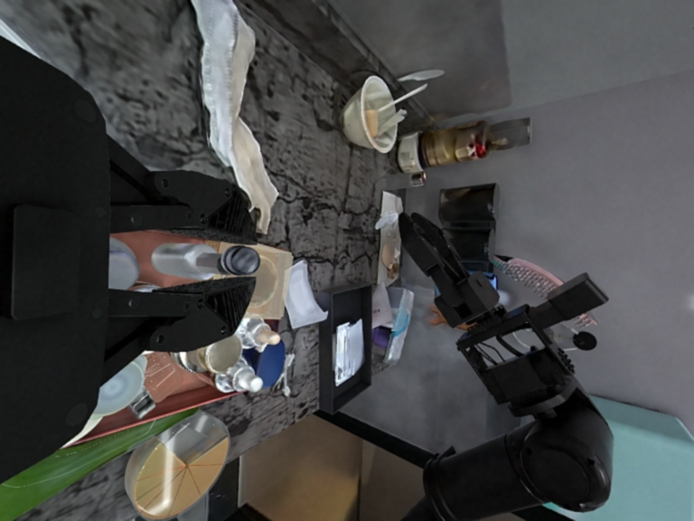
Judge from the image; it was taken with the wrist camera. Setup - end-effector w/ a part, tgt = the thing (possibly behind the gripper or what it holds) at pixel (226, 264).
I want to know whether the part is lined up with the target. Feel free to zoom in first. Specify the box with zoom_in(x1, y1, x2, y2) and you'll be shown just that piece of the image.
zoom_in(200, 220, 310, 330)
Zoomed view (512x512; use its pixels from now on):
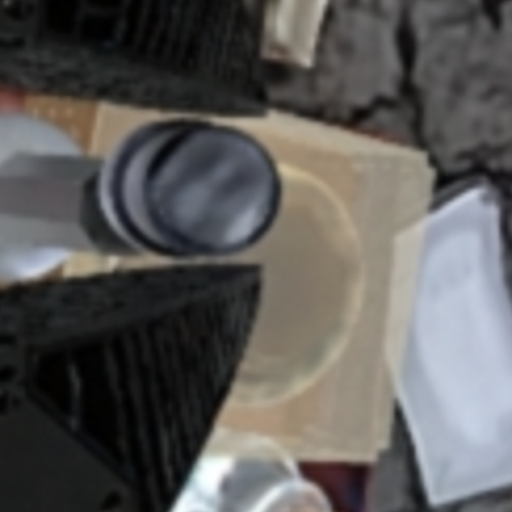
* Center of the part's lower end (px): [171, 187]
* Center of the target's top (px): [126, 208]
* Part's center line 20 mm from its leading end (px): [195, 189]
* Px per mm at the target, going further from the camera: 5.9
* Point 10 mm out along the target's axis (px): [162, 211]
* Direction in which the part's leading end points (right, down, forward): [-0.50, -0.02, 0.87]
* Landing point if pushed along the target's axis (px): [142, 184]

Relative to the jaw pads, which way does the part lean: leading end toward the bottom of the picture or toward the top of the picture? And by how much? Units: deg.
0 degrees

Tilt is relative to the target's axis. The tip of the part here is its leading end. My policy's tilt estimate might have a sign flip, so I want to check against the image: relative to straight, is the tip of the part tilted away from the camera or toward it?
The tip is tilted away from the camera.
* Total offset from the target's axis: 4.5 mm
